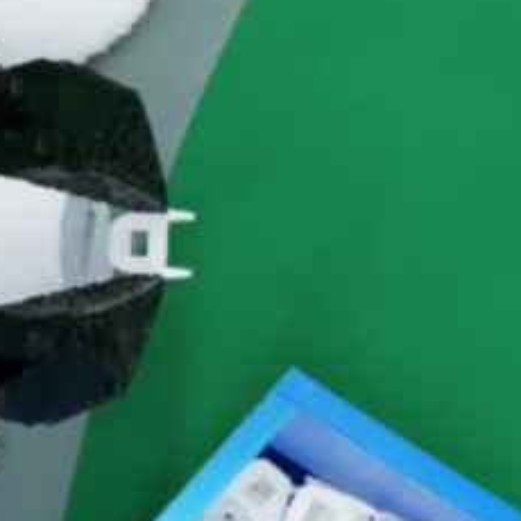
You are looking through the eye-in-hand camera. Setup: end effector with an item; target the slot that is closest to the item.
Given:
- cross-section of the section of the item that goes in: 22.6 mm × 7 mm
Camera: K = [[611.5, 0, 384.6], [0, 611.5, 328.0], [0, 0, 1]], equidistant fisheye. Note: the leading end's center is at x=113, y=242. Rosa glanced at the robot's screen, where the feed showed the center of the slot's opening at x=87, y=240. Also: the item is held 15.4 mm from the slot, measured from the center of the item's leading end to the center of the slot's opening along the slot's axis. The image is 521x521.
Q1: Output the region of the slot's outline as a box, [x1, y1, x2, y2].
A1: [77, 202, 96, 279]

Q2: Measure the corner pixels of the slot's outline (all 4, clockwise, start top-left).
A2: x=89, y=202, x=96, y=214, x=86, y=279, x=77, y=270

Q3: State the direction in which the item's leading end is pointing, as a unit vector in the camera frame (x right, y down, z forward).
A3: [-0.99, -0.07, 0.12]

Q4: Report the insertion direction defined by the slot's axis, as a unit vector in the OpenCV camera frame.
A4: [-0.99, -0.05, -0.16]

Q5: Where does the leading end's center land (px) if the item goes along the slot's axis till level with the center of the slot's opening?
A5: x=73, y=241

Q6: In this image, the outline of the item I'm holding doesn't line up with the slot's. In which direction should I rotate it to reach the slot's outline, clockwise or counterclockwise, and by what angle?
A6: Clockwise, 18°.

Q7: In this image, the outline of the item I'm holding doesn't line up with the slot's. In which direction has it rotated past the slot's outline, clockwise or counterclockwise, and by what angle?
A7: Counterclockwise, 18°.

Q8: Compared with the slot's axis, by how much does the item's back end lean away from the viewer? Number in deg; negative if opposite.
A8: -16

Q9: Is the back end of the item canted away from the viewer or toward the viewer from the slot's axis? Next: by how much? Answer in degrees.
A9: 16 degrees toward

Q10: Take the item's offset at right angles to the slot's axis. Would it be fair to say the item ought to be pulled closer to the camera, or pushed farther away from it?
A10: pushed

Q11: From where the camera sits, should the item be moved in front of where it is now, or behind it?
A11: behind

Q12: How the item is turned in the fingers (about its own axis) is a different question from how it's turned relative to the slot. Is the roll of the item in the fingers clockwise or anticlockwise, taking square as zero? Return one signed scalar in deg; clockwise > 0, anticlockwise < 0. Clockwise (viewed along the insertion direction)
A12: 2
